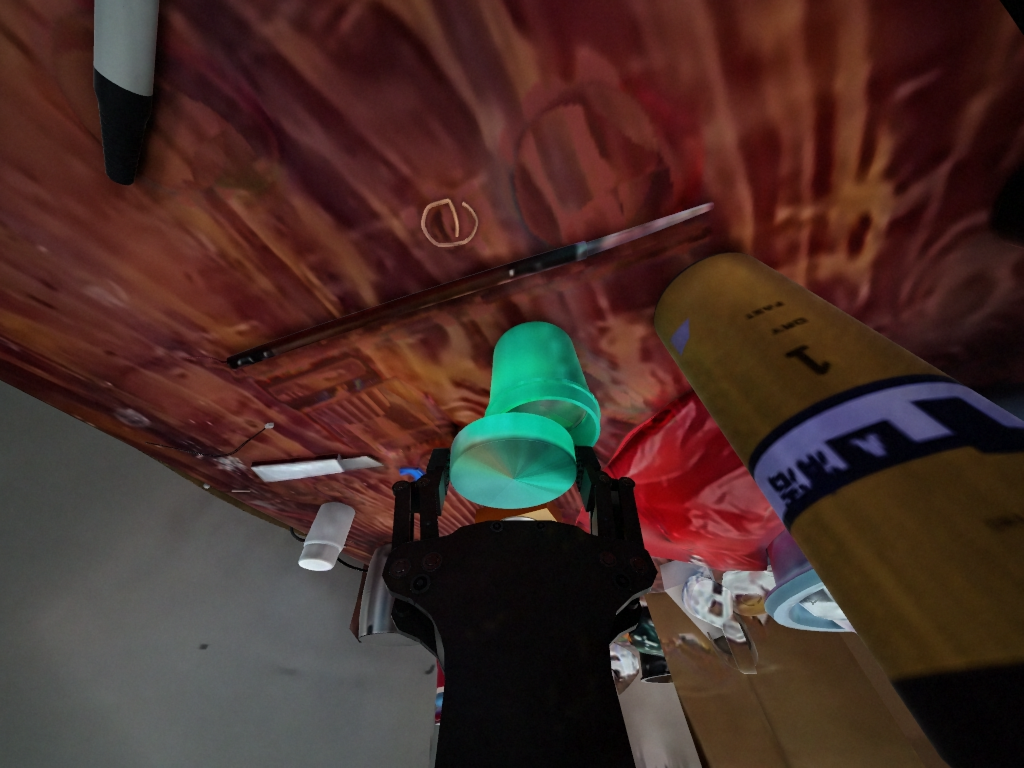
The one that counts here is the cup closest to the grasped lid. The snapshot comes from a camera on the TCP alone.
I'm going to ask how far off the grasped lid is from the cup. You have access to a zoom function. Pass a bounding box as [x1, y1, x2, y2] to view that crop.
[390, 300, 670, 580]
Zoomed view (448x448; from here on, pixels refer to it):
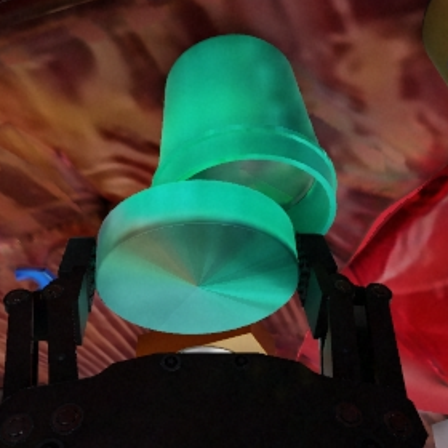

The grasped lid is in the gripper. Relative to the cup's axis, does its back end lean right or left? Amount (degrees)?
0.3° right

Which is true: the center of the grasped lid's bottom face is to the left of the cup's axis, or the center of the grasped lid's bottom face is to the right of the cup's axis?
left

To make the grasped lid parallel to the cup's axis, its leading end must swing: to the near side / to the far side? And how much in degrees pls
0.5° to the far side

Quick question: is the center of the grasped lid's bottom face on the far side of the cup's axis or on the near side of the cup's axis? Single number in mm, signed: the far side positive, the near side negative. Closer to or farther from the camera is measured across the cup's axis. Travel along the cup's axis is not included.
8.4

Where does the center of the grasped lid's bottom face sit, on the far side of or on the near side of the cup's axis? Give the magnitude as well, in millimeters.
8.4 mm to the far side

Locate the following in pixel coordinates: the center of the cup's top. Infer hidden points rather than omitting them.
(246, 218)

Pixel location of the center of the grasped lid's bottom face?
(196, 246)

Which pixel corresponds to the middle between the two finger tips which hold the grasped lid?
(196, 248)

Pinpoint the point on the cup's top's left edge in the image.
(156, 225)

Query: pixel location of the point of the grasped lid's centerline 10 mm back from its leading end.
(197, 271)

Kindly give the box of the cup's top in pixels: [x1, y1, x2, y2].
[157, 153, 337, 269]

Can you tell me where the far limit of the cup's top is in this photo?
(247, 269)

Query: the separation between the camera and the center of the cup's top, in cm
16.9 cm

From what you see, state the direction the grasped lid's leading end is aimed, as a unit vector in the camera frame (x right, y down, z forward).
[-0.03, -0.67, 0.74]

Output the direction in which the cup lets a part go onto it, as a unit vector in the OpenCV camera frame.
[-0.03, -0.67, 0.75]

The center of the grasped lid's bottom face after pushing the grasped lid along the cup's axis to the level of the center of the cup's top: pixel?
(195, 237)
